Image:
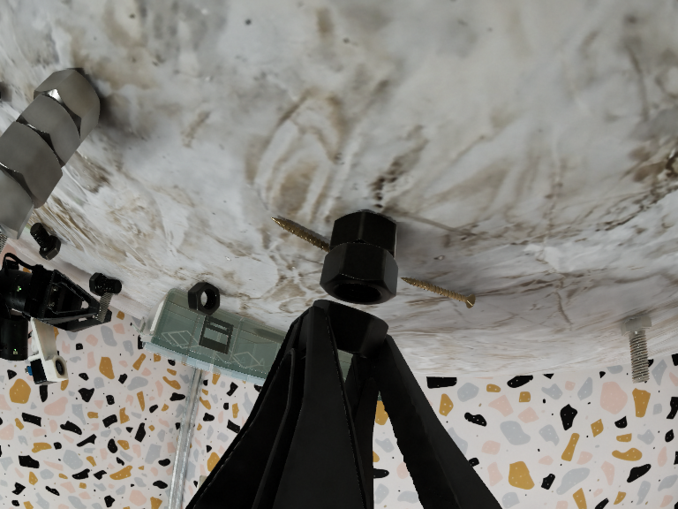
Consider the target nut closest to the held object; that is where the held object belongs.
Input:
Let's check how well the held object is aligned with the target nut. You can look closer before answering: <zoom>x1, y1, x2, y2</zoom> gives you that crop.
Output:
<zoom>260, 230, 410, 380</zoom>
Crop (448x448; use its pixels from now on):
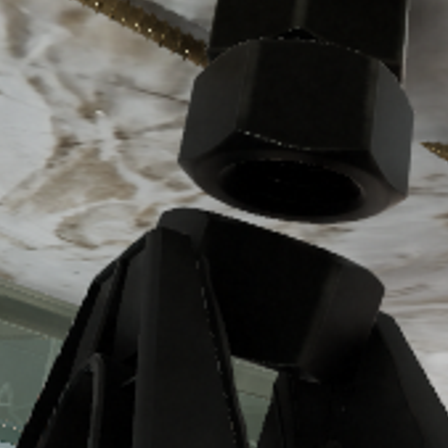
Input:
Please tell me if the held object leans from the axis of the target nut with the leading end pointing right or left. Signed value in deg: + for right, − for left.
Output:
11
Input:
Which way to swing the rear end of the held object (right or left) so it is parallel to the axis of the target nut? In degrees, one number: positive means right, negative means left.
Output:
11
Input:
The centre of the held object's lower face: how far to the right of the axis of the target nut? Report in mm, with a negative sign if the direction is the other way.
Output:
-1
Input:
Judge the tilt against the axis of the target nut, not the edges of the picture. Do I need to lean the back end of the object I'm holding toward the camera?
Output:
Yes.
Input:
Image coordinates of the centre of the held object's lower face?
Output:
[276, 241]
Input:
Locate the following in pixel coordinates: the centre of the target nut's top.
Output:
[290, 191]
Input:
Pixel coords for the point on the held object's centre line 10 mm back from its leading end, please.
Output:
[243, 334]
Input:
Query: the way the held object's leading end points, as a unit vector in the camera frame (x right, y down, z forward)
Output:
[0.34, -0.91, 0.25]
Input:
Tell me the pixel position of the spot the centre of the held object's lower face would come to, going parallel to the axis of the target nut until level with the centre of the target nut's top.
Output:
[284, 195]
